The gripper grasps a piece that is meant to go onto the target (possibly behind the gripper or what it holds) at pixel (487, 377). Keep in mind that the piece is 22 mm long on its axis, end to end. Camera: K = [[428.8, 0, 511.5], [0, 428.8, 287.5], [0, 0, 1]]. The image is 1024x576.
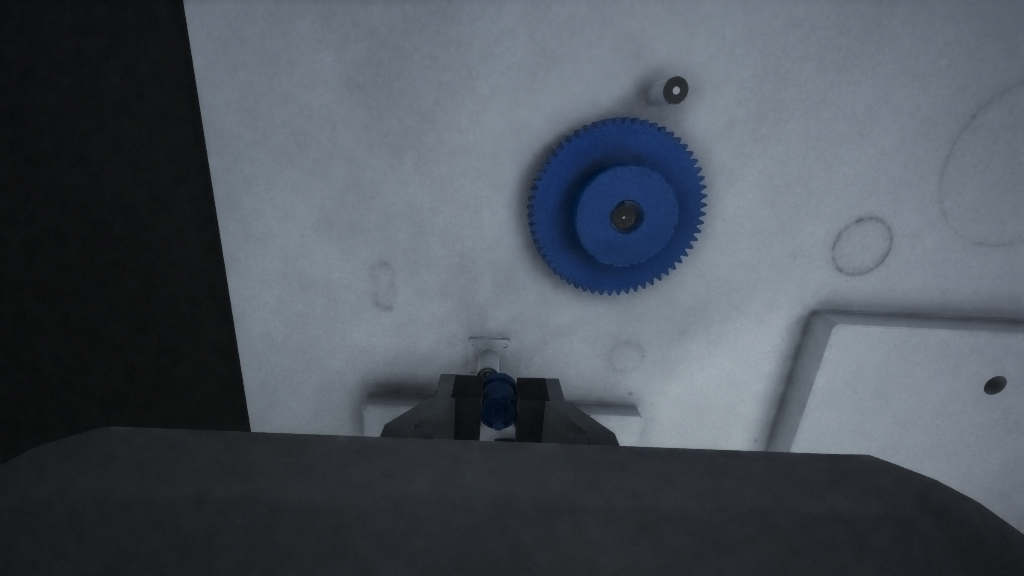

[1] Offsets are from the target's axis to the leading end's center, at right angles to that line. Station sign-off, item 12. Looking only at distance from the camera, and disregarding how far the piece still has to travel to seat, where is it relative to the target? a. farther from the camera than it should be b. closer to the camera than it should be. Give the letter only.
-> a

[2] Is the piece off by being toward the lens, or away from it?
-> Away from the lens, 2 mm.

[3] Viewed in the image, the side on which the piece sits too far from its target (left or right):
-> Right
